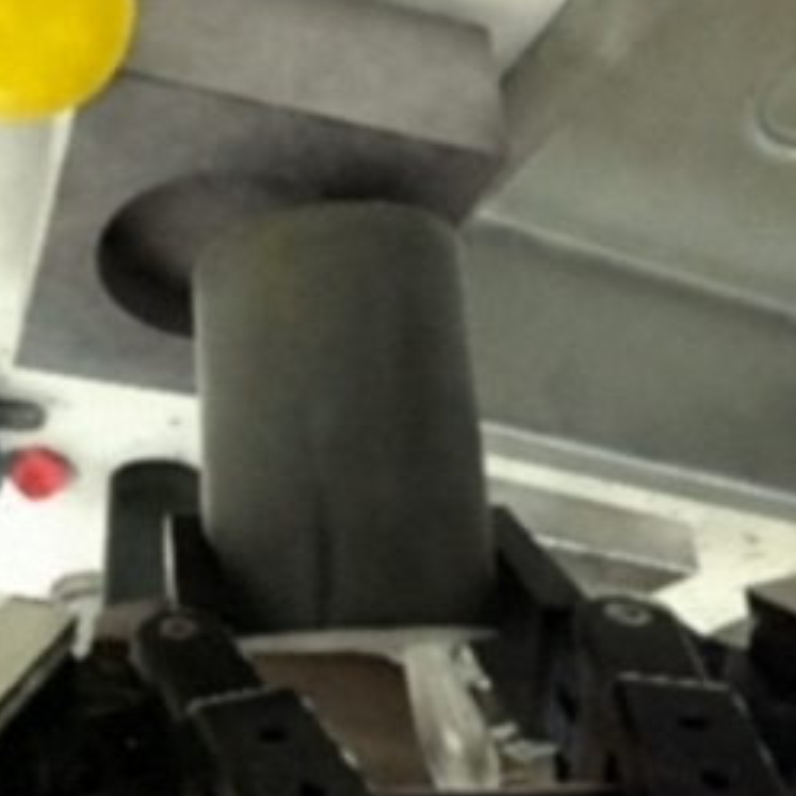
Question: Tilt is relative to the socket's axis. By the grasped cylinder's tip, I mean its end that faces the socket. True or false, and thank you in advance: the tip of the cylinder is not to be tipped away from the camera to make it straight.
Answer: False
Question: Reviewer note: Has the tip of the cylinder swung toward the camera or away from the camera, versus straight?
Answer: The tip has swung 15° toward the camera.
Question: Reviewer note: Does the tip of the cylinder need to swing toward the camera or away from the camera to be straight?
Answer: The tip needs to swing 15° away from the camera.
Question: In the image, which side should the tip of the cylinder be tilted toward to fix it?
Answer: Right
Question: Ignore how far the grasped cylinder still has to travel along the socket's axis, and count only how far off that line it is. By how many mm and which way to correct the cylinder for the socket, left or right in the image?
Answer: 16.9 mm left
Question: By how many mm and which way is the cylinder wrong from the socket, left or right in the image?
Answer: 16.9 mm right
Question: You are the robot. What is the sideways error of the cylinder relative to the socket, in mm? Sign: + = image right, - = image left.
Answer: +16.9 mm
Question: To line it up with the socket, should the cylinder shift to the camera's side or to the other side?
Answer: the other side
